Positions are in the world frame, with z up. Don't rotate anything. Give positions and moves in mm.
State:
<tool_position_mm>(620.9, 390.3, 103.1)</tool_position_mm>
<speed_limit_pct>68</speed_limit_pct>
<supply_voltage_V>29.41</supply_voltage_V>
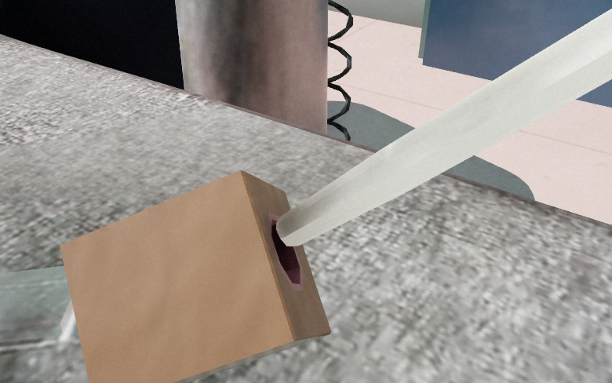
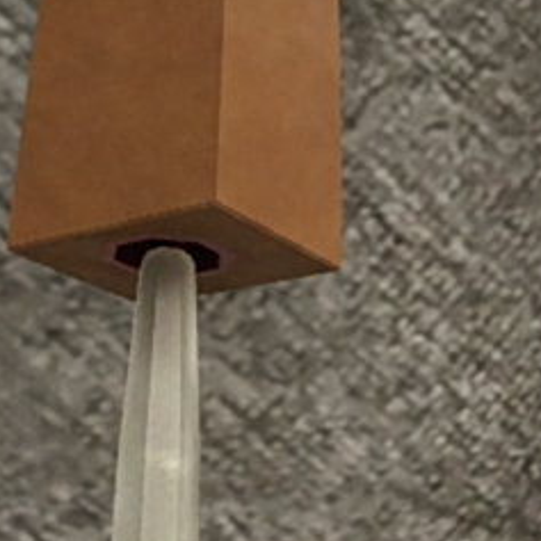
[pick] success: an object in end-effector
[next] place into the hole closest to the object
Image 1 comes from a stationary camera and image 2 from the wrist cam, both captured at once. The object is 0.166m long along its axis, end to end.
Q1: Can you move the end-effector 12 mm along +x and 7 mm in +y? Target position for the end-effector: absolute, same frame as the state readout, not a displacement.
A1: (632.9, 397.3, 103.1)
